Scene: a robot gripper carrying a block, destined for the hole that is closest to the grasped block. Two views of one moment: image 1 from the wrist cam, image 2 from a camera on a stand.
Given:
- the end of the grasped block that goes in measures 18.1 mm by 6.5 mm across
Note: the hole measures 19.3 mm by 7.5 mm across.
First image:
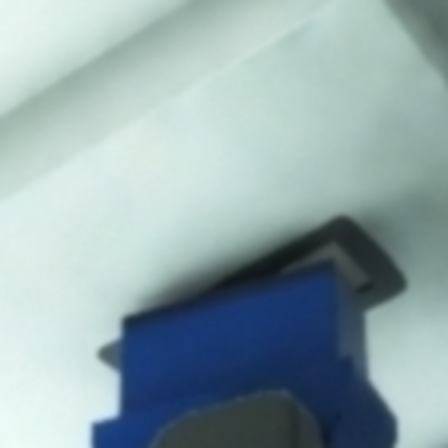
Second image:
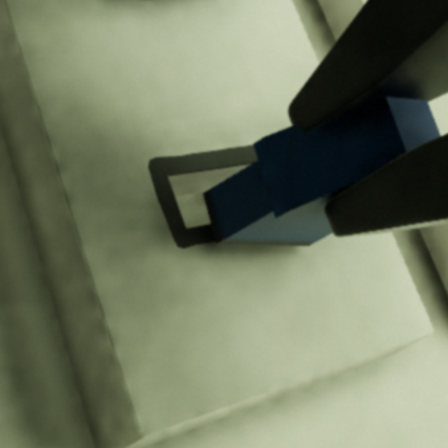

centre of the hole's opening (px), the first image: x=256, y=318
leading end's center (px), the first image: x=242, y=310
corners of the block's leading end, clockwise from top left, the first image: x=121, y=317, x=333, y=257, x=364, y=303, x=157, y=358
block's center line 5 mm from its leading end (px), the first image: x=243, y=362
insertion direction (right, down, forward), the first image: [-0.22, -0.74, 0.63]
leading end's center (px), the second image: x=258, y=220
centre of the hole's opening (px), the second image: x=235, y=191
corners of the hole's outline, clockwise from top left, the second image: x=166, y=173, x=279, y=157, x=299, y=207, x=185, y=229
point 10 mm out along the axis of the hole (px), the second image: x=280, y=156
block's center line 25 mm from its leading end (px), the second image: x=413, y=131
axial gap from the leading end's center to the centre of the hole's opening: 0.32 cm
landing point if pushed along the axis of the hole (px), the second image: x=243, y=231
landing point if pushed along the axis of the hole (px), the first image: x=234, y=280
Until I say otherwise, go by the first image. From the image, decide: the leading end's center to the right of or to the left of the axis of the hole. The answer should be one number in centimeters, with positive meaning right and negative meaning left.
-0.09
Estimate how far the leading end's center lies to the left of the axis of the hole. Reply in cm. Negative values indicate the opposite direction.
0.09
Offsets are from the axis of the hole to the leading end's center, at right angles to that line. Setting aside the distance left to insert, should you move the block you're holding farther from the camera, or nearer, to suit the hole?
Farther
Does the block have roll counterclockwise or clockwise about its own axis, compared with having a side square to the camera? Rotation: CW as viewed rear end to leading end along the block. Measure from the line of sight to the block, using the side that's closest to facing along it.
counterclockwise
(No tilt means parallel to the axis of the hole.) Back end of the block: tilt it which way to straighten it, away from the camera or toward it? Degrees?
Toward the camera, 3°
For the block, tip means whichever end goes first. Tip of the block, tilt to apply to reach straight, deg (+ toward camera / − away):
-3°
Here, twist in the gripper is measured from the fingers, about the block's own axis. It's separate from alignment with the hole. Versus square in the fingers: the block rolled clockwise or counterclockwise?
clockwise
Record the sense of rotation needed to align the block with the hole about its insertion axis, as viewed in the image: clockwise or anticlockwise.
anticlockwise
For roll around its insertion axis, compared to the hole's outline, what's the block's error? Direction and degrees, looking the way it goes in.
Clockwise 6°
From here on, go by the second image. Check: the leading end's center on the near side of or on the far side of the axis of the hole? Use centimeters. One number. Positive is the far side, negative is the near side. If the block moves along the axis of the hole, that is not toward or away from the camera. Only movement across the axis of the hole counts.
-0.29
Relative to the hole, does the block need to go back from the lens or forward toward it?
Back from the lens, 2.9 mm.
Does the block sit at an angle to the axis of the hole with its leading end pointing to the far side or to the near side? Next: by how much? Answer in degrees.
near side, 11°
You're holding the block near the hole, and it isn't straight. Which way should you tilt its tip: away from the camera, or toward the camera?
away
